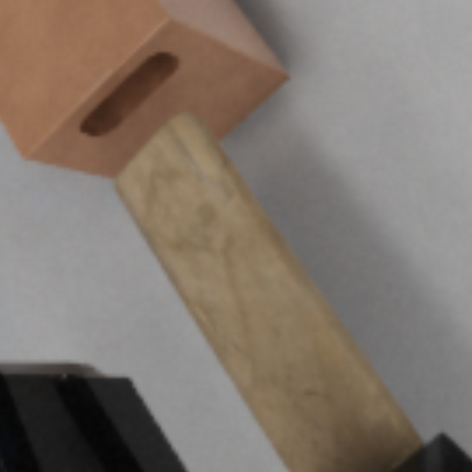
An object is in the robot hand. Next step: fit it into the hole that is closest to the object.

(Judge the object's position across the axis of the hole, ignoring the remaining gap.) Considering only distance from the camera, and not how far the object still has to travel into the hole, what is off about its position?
It is too far from the camera

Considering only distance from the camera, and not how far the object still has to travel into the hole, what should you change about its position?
Move it closer to the camera

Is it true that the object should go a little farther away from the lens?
No

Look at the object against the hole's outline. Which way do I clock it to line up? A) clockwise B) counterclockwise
A

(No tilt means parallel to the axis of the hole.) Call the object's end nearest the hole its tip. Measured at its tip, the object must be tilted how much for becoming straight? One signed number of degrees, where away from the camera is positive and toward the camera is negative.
-5°

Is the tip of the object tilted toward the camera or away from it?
away

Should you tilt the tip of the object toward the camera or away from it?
toward

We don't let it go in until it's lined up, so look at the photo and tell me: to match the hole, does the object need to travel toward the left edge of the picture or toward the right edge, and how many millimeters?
Toward the right edge, 1.9 mm
